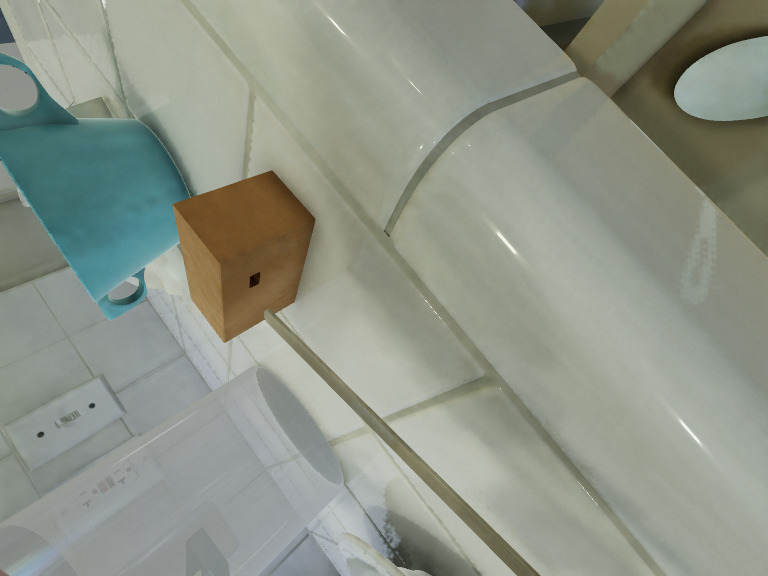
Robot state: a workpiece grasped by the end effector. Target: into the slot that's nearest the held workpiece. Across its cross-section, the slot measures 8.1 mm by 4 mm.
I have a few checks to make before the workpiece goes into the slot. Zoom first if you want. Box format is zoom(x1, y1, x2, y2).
zoom(160, 170, 400, 410)
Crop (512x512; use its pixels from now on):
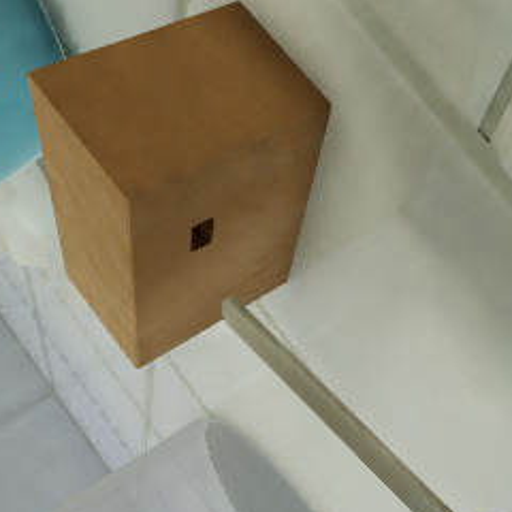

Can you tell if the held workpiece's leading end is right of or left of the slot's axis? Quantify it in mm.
left, 3.7 mm

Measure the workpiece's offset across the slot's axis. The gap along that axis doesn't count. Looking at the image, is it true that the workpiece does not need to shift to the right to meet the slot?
No

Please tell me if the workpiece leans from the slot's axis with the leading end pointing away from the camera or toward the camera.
away

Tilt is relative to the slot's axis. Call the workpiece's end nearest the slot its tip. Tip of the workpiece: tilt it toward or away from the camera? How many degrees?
Toward, 12°

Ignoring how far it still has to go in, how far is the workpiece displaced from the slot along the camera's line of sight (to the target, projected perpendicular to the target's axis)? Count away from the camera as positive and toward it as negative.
-15.2 mm

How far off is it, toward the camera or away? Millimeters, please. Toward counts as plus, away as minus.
+15.2 mm

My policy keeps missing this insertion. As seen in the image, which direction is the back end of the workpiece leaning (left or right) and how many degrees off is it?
Right, 6 degrees

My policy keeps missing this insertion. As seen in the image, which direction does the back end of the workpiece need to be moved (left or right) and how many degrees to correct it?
Left, 6 degrees
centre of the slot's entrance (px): (202, 234)
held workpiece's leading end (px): (226, 305)
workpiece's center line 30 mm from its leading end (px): (372, 451)
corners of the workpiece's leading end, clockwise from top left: (222, 294), (230, 290), (229, 316), (221, 320)
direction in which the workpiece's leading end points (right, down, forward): [-0.72, -0.58, 0.38]
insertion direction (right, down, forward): [-0.65, -0.73, 0.21]
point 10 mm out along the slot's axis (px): (239, 280)
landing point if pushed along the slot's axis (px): (153, 213)
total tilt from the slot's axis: 13°
